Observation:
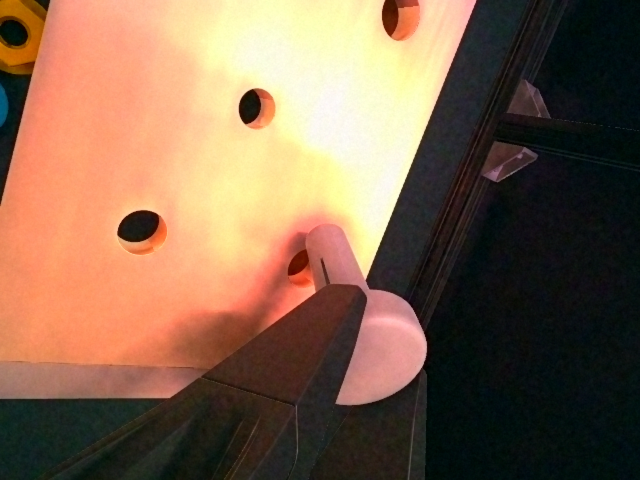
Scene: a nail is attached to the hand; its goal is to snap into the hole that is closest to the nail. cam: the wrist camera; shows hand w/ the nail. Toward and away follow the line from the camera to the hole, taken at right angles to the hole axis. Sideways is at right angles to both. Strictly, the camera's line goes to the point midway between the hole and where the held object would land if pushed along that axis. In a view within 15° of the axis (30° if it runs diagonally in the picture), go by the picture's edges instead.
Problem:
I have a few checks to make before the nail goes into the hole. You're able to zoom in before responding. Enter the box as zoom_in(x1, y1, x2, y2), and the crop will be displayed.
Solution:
zoom_in(250, 90, 470, 310)
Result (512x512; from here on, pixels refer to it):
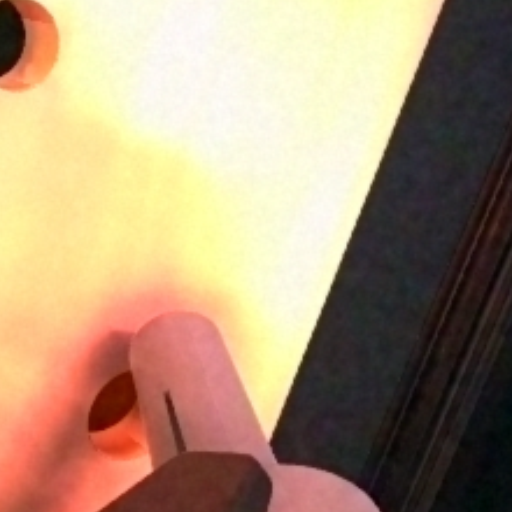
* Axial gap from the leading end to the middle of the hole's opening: 11.1 mm
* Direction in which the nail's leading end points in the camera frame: [-0.17, -0.57, 0.81]
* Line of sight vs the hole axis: 37 degrees
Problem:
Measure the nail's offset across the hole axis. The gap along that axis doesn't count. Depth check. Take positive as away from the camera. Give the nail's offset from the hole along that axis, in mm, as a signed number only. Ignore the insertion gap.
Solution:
-9.1
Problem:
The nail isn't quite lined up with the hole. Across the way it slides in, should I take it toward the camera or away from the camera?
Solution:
away
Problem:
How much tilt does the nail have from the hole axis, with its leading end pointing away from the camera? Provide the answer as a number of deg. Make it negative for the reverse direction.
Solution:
6
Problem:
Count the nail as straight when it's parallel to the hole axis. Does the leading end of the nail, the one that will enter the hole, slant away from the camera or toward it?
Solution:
away
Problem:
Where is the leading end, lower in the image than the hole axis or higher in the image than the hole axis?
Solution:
Higher
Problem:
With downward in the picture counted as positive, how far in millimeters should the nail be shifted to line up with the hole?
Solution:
+12.1 mm
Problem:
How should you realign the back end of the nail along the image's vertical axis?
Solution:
Tilt it up
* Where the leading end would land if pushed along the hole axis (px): (139, 326)
